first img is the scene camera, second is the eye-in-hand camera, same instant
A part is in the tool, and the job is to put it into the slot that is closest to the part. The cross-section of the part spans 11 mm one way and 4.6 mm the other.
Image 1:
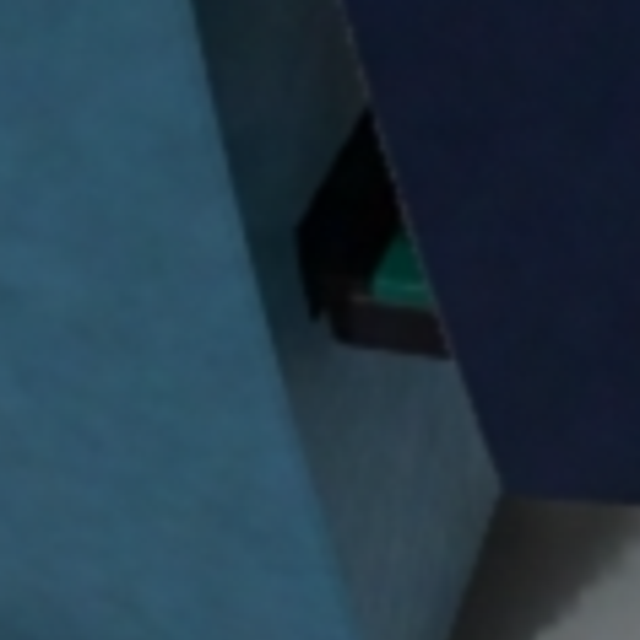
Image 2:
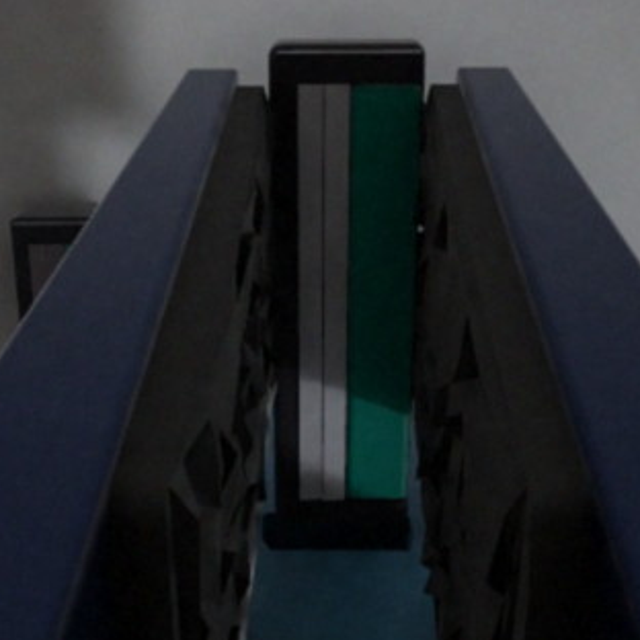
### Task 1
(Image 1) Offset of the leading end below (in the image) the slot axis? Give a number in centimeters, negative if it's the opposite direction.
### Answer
+0.19
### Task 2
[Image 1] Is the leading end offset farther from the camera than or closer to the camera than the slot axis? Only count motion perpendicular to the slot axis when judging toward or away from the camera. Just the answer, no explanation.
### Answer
Farther
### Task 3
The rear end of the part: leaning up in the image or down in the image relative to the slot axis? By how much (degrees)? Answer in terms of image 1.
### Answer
2° up
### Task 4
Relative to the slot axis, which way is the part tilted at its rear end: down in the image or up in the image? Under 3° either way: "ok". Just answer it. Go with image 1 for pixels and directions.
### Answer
ok
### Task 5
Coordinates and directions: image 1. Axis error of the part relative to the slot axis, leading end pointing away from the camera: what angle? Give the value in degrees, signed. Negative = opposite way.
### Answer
+1
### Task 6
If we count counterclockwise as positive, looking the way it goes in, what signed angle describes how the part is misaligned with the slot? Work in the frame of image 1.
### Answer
-2°
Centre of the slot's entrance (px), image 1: [350, 197]
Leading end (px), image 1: [359, 240]
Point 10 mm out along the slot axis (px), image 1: [552, 228]
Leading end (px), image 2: [341, 513]
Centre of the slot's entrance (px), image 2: [336, 530]
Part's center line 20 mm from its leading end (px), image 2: [343, 287]
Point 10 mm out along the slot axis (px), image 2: [338, 418]
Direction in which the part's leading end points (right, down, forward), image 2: [0.02, 0.92, 0.38]
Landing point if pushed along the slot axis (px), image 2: [341, 516]
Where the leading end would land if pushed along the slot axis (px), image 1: [353, 239]
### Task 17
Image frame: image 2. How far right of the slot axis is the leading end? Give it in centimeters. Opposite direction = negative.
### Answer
+0.03
